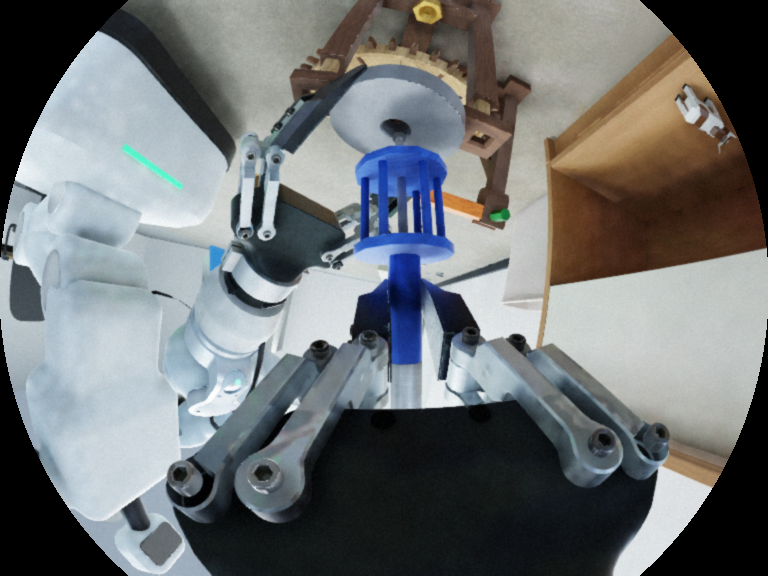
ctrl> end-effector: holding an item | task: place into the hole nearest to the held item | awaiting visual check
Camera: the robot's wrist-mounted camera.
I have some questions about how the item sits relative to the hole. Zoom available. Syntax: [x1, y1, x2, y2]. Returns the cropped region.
[340, 100, 440, 200]
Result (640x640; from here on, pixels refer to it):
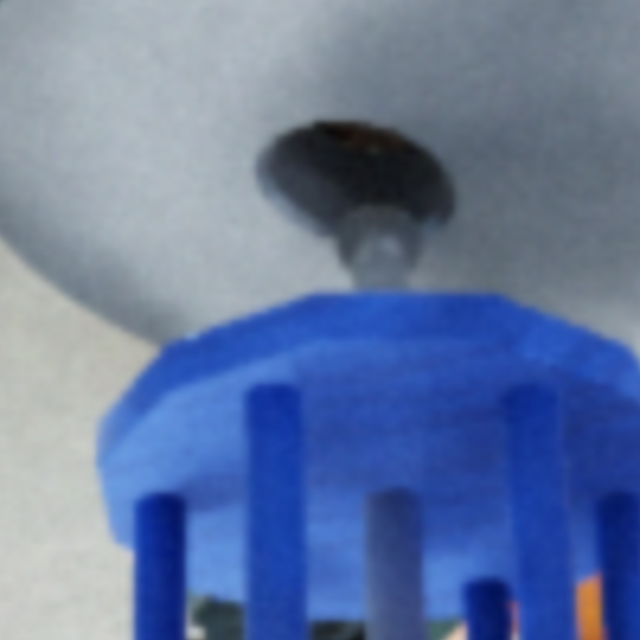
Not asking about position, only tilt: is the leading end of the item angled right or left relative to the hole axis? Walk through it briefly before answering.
Leading end at (377, 213)
30 mm back along its center line: (390, 481)
If it were straight, that would be at (315, 474)
The difference has a component of 74.2 px right
At about 11.76 px/mm, that's 74.2 / 11.76 = 6.3 mm
Its tail end leans asin(6.3 / 30) = 12° that way, so its leading end points left
Answer: left
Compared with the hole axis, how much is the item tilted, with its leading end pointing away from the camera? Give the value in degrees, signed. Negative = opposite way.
1
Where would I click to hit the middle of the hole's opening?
(355, 185)
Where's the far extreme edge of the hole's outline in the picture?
(343, 239)
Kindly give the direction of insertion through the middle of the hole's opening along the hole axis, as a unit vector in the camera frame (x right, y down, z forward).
[0.20, -0.98, 0.09]
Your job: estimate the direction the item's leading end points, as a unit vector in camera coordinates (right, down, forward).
[-0.01, -1.00, 0.09]
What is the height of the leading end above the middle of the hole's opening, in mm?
1.0 mm
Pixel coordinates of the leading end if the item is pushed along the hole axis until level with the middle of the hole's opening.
(379, 205)
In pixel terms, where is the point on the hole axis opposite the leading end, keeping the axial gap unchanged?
(353, 193)
